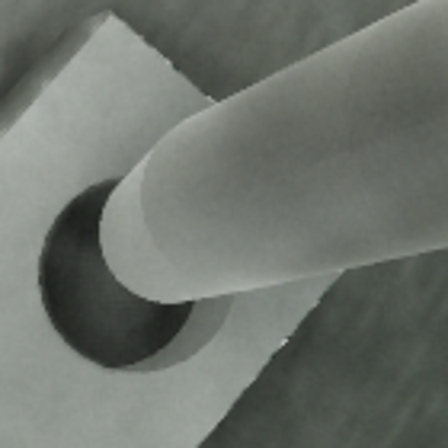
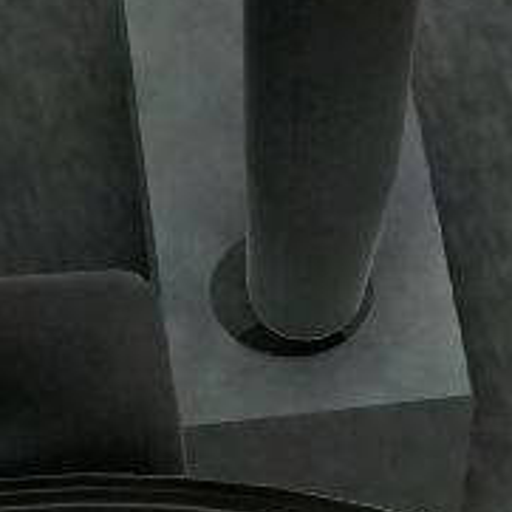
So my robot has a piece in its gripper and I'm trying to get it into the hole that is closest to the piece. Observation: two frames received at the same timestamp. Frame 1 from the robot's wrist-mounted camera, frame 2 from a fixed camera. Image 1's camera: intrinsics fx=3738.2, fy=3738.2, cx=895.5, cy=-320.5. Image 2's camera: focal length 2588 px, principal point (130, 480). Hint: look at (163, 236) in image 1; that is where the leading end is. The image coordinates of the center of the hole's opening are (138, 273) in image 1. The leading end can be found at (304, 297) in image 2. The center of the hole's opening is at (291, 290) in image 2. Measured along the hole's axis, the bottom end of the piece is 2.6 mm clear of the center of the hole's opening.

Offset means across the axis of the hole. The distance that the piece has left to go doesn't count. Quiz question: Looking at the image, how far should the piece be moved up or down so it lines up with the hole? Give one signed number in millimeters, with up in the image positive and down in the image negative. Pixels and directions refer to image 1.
-2.5 mm
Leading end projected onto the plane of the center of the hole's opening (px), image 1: (156, 236)
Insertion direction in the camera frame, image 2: [0.05, 0.50, 0.86]

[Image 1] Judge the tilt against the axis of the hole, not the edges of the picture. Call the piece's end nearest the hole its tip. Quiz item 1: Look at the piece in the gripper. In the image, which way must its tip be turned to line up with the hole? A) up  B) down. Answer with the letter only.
A
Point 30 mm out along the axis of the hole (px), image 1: (222, 271)

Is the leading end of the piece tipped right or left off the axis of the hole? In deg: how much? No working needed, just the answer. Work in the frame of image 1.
Left, 2°
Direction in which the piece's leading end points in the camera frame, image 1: [-0.40, 0.25, 0.88]
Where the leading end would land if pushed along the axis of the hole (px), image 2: (303, 315)
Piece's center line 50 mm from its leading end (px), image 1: (362, 129)
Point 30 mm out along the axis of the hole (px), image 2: (293, 57)
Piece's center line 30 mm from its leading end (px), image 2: (327, 98)

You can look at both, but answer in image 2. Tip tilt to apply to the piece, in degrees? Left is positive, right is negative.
-3°

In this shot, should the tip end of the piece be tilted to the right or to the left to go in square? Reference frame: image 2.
It should be tilted to the right.
